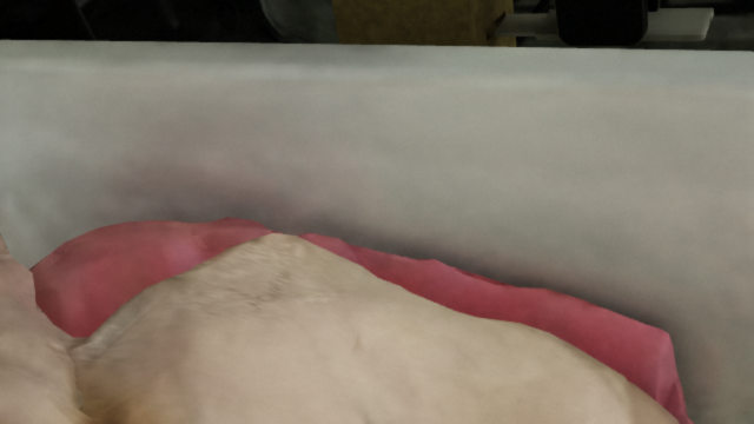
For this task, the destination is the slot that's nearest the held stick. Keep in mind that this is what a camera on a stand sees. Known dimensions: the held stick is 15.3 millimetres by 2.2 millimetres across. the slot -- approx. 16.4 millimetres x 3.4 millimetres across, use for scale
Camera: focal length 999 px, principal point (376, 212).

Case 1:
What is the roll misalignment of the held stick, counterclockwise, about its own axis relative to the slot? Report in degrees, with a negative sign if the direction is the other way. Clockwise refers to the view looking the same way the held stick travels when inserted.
+7
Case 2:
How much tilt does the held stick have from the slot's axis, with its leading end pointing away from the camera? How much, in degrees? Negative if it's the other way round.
0
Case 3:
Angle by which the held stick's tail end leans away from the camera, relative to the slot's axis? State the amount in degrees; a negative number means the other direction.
0
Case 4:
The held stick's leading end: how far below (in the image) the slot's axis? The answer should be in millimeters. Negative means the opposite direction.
-0.1
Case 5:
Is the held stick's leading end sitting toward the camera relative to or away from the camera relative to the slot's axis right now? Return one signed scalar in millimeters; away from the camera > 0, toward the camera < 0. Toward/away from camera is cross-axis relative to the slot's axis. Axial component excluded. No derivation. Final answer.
-2.9
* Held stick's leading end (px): (500, 25)
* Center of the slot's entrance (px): (496, 25)
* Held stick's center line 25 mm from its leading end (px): (589, 24)
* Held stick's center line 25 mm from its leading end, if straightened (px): (589, 25)
